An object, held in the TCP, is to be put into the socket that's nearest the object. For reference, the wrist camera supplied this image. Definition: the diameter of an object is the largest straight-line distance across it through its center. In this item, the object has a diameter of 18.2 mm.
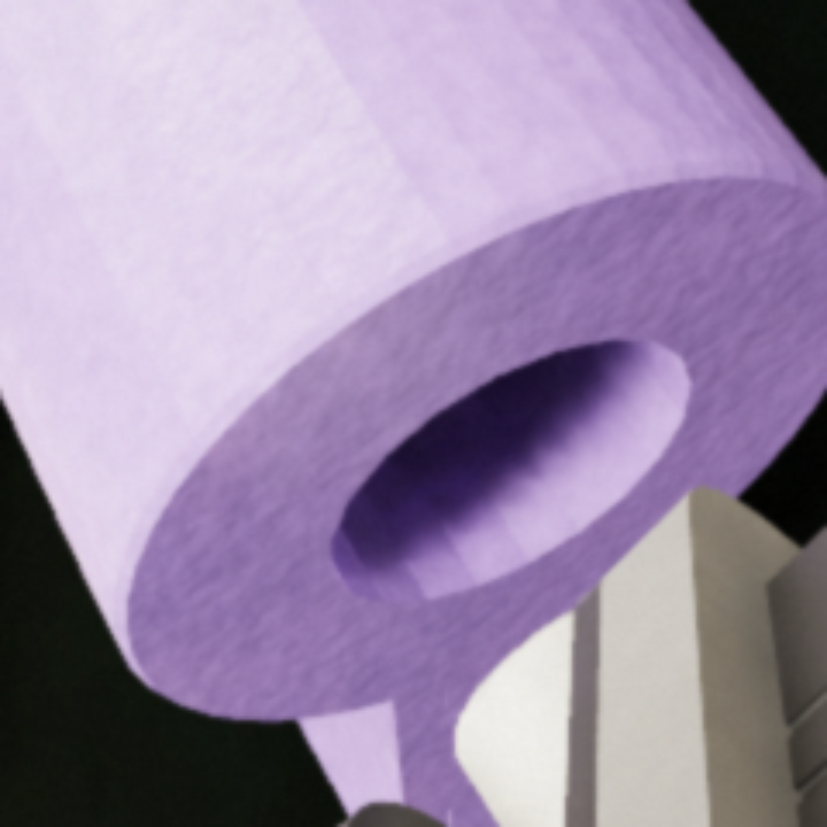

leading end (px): x=587, y=660
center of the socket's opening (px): x=515, y=477
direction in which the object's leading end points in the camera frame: [-0.55, -0.68, 0.48]
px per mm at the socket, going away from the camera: 8.8
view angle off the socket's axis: 65°
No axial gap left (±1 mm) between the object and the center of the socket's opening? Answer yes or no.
no
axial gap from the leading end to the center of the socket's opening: 10 mm
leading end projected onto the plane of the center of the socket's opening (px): x=485, y=497
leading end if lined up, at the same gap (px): x=618, y=639
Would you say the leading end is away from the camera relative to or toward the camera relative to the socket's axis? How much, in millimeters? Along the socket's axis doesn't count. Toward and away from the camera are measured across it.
0 mm
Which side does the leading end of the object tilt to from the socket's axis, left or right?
left
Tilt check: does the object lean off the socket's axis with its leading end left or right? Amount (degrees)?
left, 2°
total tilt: 2°
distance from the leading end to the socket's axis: 2 mm
